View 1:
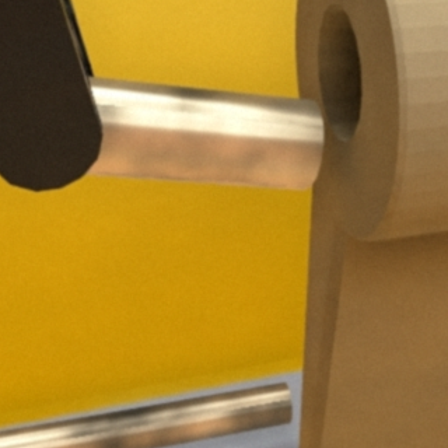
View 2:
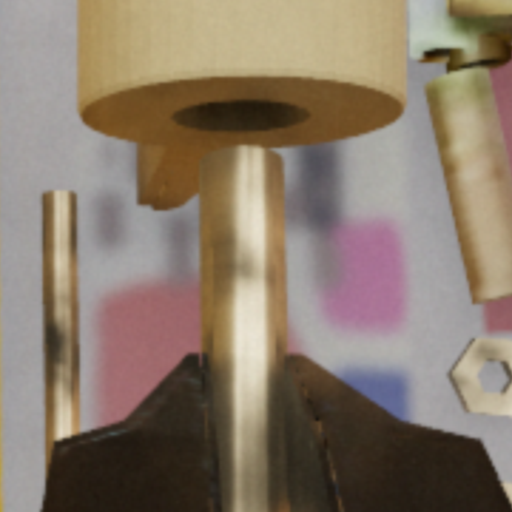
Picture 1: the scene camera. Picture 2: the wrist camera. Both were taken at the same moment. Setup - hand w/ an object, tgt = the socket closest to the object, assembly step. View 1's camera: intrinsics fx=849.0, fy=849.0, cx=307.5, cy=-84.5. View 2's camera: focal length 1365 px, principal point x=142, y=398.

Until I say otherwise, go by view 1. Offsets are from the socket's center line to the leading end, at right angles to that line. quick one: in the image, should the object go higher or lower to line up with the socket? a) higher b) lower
a
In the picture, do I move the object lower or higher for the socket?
Move it higher in the picture.
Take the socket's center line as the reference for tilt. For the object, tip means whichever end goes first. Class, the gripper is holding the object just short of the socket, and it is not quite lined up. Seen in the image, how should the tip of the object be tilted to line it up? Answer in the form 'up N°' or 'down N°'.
up 10°
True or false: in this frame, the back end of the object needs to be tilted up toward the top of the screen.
False
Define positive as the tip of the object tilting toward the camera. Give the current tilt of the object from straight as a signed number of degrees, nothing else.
-5
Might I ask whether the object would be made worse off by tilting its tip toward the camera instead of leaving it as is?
No
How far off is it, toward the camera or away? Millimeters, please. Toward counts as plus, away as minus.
-2.4 mm
